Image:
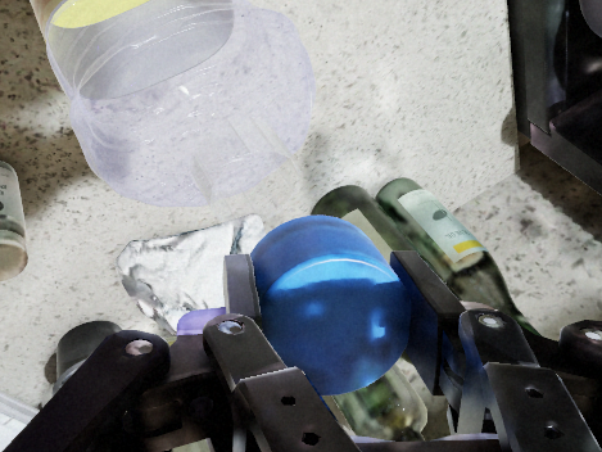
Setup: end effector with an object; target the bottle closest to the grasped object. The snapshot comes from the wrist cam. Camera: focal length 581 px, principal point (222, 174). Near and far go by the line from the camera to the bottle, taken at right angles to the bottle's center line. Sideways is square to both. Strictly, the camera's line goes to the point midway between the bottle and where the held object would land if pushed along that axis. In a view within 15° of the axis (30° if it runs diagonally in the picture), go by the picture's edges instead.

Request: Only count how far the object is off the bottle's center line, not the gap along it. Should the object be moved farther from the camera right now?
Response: Yes

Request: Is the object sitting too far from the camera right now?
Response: No

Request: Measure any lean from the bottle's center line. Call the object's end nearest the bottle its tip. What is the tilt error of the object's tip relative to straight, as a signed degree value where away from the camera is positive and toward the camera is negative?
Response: +25°

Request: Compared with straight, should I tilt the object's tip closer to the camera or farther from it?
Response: Closer to the camera.

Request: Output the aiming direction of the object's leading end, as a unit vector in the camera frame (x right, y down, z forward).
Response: [-0.07, -0.33, 0.94]

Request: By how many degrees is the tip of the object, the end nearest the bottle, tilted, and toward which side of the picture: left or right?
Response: 5° to the right

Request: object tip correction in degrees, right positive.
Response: -5

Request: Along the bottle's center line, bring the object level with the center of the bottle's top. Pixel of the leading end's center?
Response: (248, 182)

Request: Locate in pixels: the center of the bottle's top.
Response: (256, 189)

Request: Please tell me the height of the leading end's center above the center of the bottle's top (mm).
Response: 48.0 mm

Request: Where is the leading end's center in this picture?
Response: (311, 278)

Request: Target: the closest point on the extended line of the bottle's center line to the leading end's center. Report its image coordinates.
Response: (319, 285)
